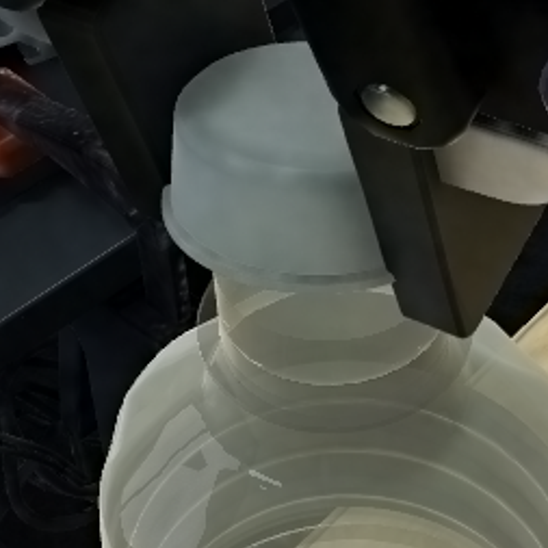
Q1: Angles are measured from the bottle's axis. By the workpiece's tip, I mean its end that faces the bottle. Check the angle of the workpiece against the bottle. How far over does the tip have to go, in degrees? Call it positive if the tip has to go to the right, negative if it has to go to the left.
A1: +6°
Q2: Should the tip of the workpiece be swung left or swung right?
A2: It should be swung right.
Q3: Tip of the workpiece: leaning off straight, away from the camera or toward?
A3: Toward
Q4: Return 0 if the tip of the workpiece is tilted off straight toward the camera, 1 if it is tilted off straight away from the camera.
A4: 0
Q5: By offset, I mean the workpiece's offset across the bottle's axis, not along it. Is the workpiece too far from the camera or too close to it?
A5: Too close to the camera, by 2.2 mm.
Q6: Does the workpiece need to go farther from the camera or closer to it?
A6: Farther from the camera, by 2.2 mm.
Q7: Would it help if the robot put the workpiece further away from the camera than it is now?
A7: Yes
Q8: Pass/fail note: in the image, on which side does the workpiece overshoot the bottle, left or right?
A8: Left
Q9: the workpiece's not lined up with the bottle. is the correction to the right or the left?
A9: to the right
